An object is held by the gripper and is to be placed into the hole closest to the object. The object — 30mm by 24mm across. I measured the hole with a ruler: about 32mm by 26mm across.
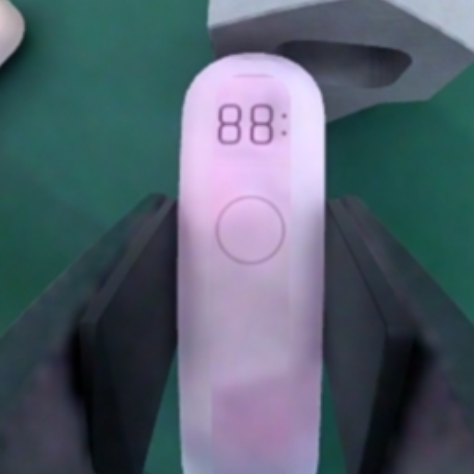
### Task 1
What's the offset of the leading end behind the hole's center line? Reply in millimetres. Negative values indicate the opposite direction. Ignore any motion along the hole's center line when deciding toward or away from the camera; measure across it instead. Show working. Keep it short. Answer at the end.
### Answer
Leading end at (255, 66), hole at (338, 66)
Gap along the axis ≈ 2.1 mm
Pushed straight in, it lands at (255, 58)
Its miss has a component of 6.5 px toward the viewer
Scale that way ≈ 1.69 px/mm
Offset = 6.5 / 1.69 = 3.8 mm
Final answer: -3.8

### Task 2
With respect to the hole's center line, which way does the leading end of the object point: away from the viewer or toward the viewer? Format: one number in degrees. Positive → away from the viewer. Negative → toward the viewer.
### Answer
2

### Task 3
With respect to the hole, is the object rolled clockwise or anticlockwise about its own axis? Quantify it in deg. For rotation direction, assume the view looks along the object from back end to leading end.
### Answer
anticlockwise, 1°

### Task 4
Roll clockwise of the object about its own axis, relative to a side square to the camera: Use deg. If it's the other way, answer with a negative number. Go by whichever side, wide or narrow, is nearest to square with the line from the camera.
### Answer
-1

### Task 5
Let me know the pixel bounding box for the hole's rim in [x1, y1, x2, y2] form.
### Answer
[270, 39, 411, 88]

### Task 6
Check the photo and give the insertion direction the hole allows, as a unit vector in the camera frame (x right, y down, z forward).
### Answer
[0.02, -0.99, -0.11]

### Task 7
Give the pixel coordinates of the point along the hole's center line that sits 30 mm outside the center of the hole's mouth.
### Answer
(339, 187)

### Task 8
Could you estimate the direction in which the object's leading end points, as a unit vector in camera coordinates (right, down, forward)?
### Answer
[0.01, -1.00, -0.07]

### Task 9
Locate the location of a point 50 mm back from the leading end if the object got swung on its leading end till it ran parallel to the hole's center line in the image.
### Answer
(249, 283)

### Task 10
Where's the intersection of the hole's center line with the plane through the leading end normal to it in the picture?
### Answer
(338, 74)

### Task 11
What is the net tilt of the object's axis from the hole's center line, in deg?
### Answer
2°
